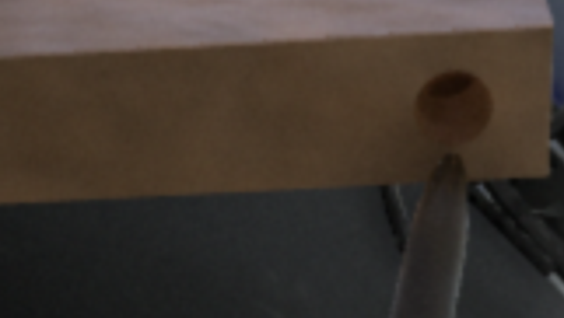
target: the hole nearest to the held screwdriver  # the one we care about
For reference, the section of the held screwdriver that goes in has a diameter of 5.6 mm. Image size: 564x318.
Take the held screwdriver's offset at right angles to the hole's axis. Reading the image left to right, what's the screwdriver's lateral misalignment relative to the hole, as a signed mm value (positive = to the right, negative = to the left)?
-1 mm
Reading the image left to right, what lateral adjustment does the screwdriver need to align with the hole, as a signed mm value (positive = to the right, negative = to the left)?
+1 mm
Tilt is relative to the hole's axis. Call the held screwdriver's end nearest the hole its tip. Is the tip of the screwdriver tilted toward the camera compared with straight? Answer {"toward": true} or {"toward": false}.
{"toward": true}
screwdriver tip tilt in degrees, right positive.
10
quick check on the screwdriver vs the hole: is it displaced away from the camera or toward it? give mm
away from the camera, 5 mm
